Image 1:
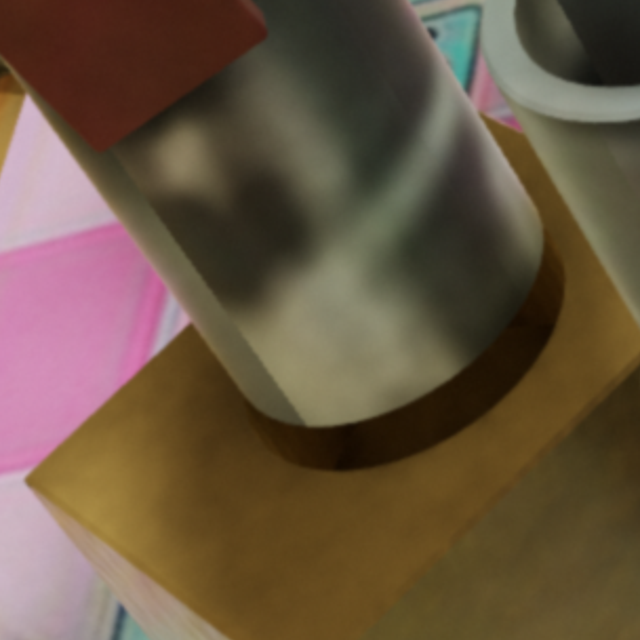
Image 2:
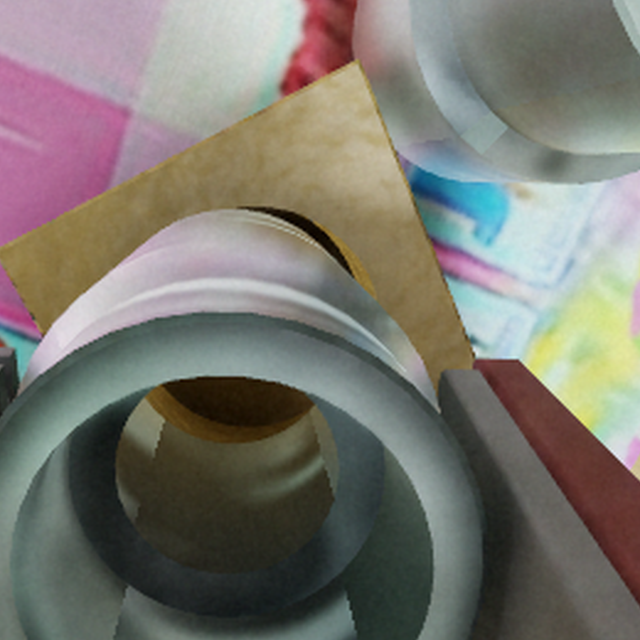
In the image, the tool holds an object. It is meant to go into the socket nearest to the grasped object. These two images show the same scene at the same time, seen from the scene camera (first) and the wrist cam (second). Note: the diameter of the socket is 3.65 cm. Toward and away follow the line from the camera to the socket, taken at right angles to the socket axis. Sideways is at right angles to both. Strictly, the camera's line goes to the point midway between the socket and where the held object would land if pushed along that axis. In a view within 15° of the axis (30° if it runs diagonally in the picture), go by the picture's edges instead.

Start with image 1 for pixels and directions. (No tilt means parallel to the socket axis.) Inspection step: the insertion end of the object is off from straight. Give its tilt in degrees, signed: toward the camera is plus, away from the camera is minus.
2.0°
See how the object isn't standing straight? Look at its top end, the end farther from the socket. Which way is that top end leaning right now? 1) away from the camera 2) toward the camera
1
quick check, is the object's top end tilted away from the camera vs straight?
yes
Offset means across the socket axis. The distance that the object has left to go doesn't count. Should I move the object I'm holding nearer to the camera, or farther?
I should move it nearer.
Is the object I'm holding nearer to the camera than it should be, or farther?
It's farther than it should be.
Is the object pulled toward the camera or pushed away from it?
pushed
